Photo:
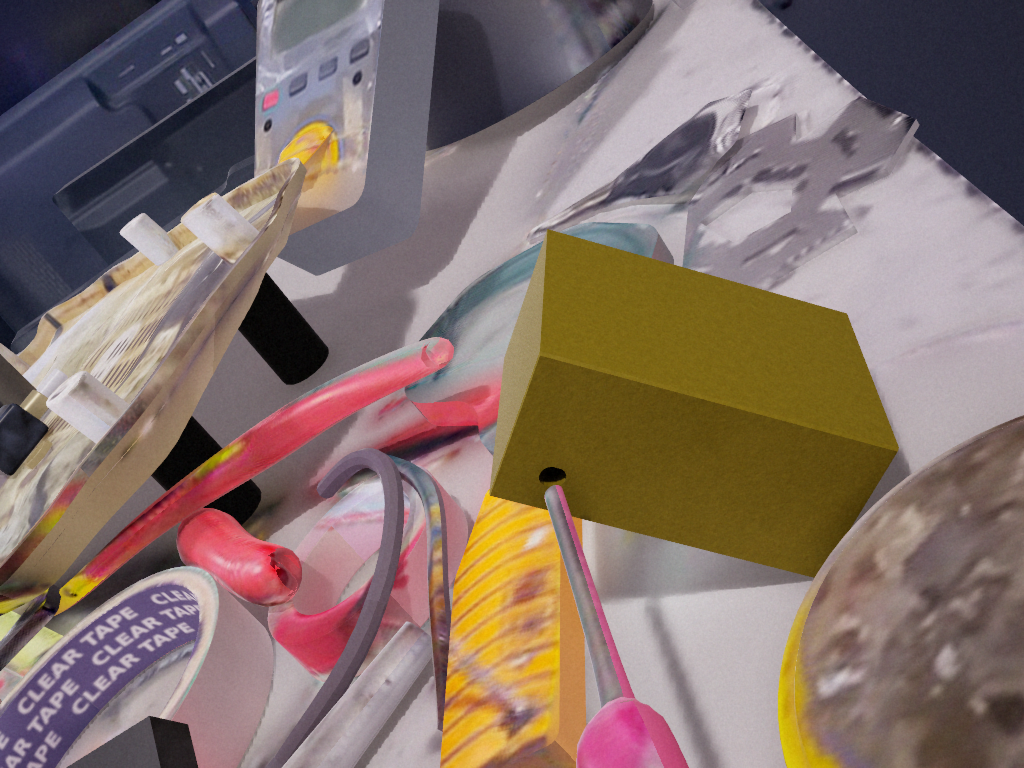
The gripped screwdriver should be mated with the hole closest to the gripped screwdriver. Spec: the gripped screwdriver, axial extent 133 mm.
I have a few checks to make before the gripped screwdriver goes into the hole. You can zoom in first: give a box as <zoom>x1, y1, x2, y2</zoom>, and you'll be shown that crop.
<zoom>450, 460, 610, 620</zoom>
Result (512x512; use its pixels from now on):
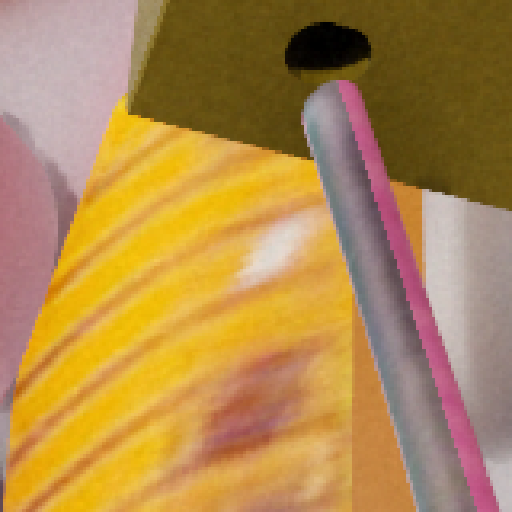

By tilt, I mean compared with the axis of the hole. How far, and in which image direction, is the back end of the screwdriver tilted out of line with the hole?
13° to the right

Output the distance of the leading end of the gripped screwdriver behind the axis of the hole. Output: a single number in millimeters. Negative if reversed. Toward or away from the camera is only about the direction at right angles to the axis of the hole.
0

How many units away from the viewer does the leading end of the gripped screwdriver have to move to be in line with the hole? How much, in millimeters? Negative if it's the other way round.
0

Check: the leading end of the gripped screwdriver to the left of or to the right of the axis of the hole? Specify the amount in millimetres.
0 mm

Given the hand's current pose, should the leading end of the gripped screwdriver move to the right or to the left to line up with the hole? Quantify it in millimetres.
0 mm

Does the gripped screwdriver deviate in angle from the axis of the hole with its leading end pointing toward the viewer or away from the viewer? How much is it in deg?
Away, 4°

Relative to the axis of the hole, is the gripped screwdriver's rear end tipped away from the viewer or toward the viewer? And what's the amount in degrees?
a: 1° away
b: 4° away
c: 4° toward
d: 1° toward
c
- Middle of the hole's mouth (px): (328, 54)
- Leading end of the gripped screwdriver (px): (330, 106)
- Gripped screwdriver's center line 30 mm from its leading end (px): (452, 447)
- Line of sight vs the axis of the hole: 39°
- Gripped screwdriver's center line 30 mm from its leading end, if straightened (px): (317, 482)
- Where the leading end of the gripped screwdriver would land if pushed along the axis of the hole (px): (332, 51)
